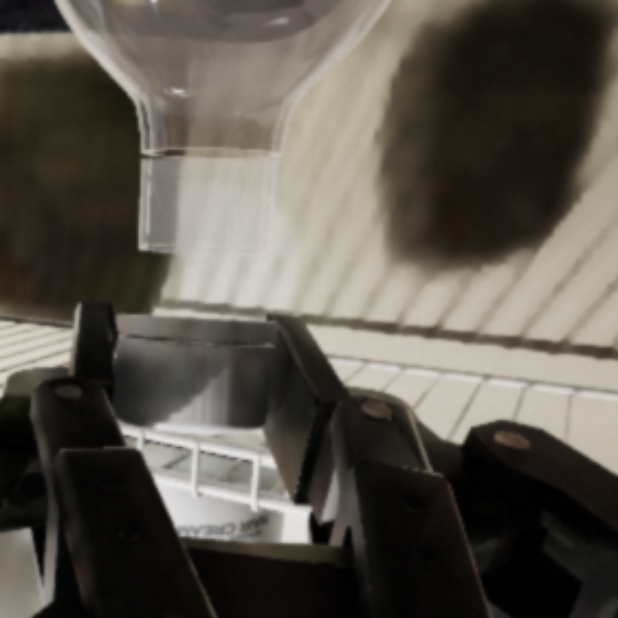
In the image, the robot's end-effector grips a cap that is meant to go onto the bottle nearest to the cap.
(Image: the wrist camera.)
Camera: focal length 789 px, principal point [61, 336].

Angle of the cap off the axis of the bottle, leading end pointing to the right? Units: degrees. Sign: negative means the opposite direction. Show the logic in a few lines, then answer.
Leading end at [196, 317]
20 mm back along its center line: [190, 419]
If it were straight, that would be at [191, 416]
The difference has a component of 0.2 px to the left
At about 5.13 px/mm, that's 0.2 / 5.13 = 0.0 mm
Its back end leans asin(0.0 / 20) = 0° that way
=> 0
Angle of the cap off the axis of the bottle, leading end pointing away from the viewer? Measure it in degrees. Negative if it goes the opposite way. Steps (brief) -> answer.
Leading end at [196, 317]
20 mm back along its center line: [190, 419]
If it were straight, that would be at [191, 416]
The difference has a component of 4.2 px toward the viewer
At about 1.4 px/mm, that's 4.2 / 1.4 = 3.0 mm
Its back end leans asin(3.0 / 20) = 9° that way, so its leading end points away from the viewer
=> 9
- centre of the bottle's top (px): [203, 249]
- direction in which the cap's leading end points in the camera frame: [0.05, -1.00, -0.04]
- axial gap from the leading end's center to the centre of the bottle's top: 13.1 mm
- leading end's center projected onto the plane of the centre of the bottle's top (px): [200, 250]
